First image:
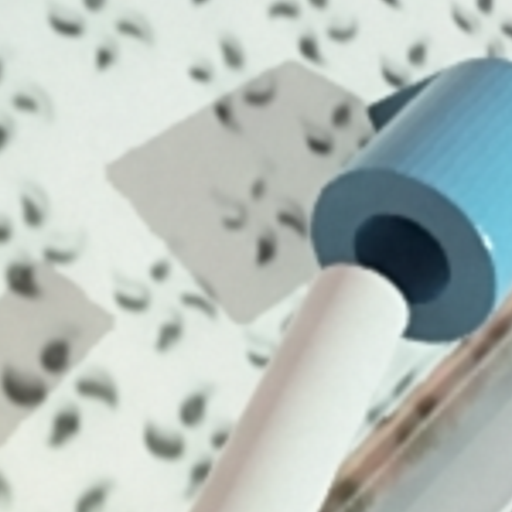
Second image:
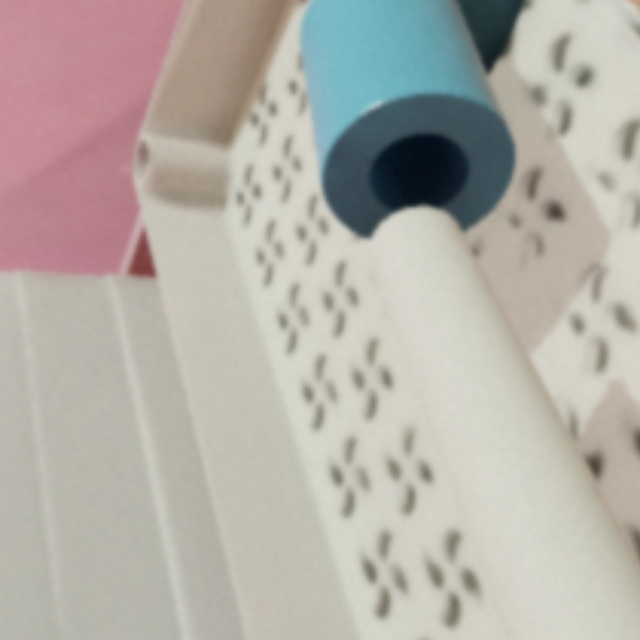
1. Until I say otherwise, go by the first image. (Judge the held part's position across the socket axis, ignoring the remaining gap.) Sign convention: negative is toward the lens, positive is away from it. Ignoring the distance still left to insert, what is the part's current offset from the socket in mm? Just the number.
-3.6
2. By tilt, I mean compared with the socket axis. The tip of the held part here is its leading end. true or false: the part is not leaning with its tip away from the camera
true
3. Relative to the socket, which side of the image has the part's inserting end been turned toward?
Left
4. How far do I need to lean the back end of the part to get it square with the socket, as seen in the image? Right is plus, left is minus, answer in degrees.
-10.1°
